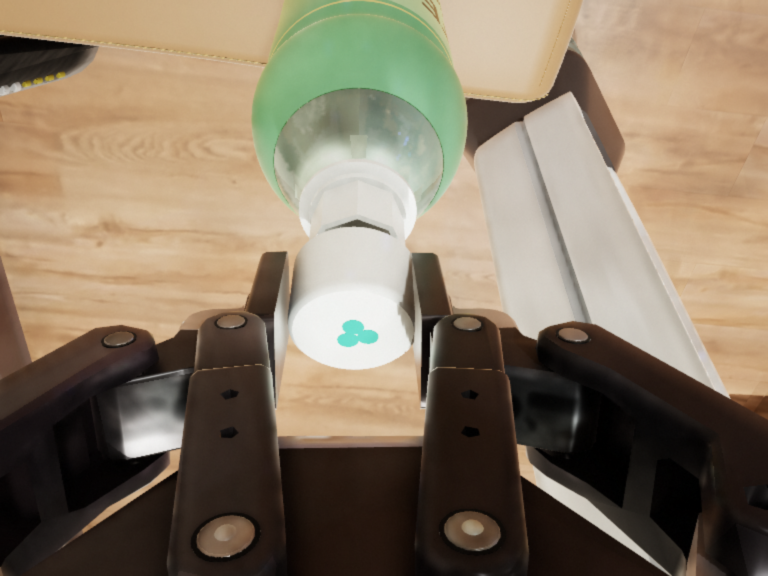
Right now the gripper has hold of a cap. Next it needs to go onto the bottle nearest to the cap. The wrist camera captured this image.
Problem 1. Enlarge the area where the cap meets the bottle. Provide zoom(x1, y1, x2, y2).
zoom(240, 190, 430, 380)
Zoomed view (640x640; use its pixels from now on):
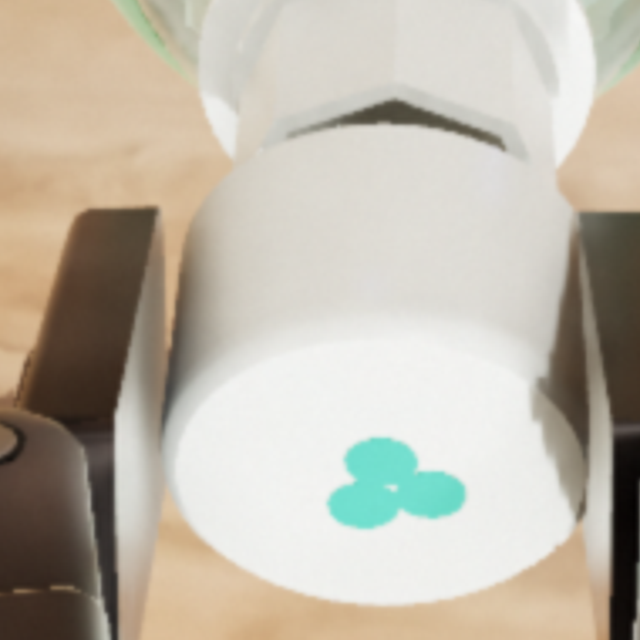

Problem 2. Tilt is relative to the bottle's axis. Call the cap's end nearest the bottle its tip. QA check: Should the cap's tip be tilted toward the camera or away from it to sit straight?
The tip should be tilted 6° away from the camera.

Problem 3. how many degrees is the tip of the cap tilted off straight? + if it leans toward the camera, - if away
+6°
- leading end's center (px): (387, 279)
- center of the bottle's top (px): (394, 219)
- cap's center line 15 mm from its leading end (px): (382, 435)
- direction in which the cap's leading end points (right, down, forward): [0.00, -0.72, 0.69]
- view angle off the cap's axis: 45°
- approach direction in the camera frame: [0.00, -0.65, 0.76]
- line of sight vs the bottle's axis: 38°
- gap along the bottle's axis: 7 mm
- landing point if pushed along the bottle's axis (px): (390, 219)
